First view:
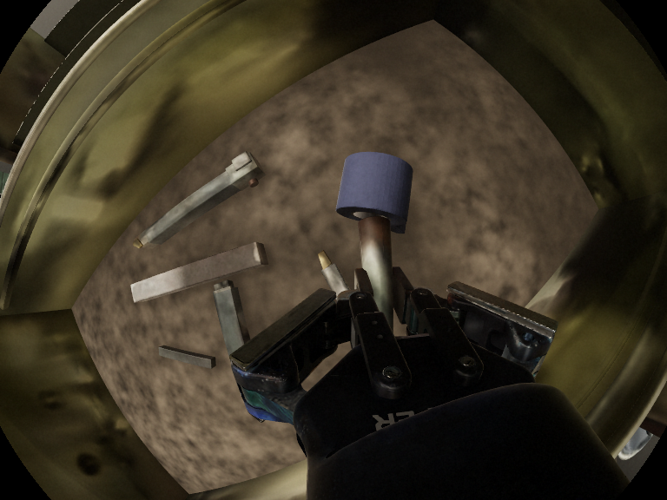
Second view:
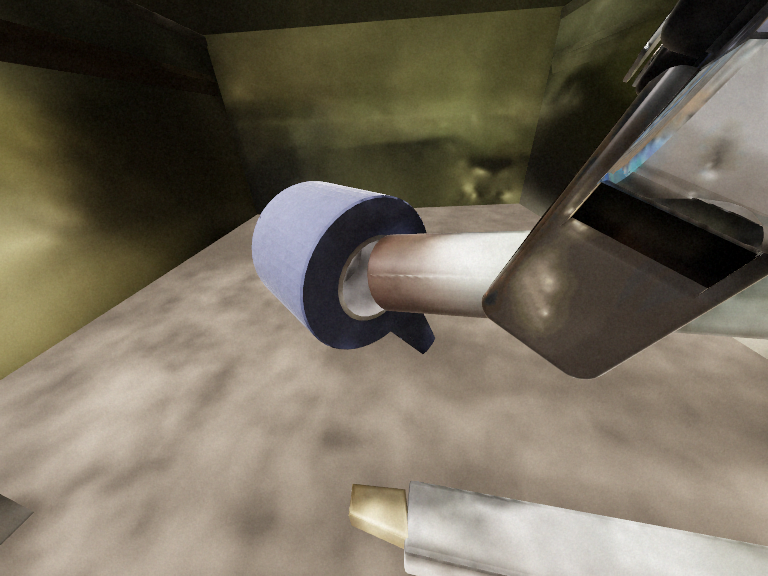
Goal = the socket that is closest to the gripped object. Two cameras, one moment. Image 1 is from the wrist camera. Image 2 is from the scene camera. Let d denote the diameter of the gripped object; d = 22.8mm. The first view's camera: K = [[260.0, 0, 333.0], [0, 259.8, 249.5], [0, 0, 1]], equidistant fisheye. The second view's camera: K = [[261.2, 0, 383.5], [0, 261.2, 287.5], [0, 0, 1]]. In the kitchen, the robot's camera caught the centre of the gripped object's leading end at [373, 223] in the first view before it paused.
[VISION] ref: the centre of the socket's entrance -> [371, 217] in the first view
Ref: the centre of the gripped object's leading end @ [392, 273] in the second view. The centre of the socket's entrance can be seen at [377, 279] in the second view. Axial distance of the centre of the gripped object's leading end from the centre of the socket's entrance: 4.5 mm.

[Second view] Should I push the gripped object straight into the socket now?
Not yet. Swing the gripped object's rear end 19° down in the image, pivoting on its leading end. Move the gripped object 4.0 mm down in the image. Then guide it straight in.
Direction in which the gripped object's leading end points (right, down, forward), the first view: [-0.02, -0.95, 0.32]
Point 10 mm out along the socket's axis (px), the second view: [399, 291]
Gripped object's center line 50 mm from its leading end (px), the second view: [611, 280]
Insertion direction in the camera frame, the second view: [-0.66, -0.37, 0.66]
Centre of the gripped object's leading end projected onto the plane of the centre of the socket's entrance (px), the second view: [382, 268]
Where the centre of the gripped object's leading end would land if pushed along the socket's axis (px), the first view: [374, 216]
